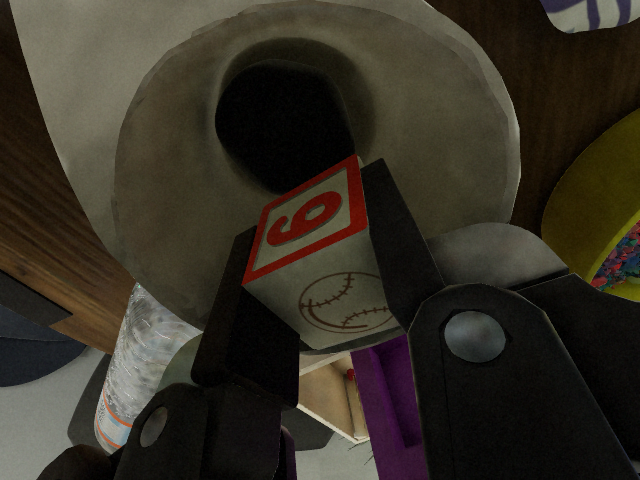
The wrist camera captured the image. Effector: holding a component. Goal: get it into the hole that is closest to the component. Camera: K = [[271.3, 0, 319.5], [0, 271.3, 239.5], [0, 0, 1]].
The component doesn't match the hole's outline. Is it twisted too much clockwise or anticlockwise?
clockwise
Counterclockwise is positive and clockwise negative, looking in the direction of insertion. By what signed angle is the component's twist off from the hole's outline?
-10°
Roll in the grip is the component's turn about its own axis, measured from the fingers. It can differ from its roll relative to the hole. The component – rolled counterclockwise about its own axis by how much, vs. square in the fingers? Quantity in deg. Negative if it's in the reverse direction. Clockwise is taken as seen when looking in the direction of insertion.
-2
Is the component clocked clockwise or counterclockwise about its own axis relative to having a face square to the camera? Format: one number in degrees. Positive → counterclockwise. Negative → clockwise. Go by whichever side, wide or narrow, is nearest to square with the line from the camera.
-25
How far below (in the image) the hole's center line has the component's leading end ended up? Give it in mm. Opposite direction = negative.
-8
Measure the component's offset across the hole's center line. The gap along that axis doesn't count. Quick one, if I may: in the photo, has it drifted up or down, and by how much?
Up, 8 mm
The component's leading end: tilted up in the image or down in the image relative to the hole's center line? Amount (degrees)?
0°
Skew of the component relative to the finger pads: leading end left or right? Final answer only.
Right
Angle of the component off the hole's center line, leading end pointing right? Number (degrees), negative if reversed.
1
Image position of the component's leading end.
(361, 288)
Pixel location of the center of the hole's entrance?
(426, 370)
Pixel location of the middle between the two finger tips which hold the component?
(322, 225)
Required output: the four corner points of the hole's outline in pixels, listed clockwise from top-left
(365, 345), (451, 306), (518, 408), (396, 451)
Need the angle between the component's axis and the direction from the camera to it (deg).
44°
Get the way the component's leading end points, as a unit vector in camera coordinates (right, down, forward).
[0.54, 0.64, 0.54]
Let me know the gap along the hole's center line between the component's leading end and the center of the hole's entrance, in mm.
40 mm
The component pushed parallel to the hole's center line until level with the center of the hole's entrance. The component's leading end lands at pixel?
(410, 350)
